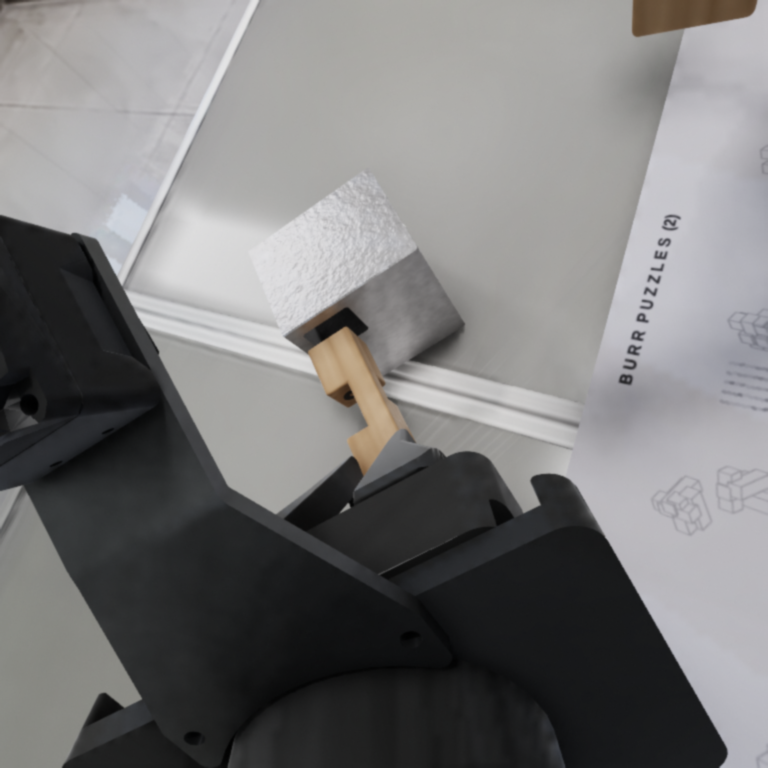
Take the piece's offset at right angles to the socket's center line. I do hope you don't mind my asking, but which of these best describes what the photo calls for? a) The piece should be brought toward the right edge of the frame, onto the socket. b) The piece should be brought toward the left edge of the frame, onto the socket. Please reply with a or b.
a
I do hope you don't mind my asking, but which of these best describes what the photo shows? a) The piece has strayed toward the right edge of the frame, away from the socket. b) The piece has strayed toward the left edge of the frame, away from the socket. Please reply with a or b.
b
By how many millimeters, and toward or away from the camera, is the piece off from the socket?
4.0 mm away from the camera.
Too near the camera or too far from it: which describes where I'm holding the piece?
Too far from it.
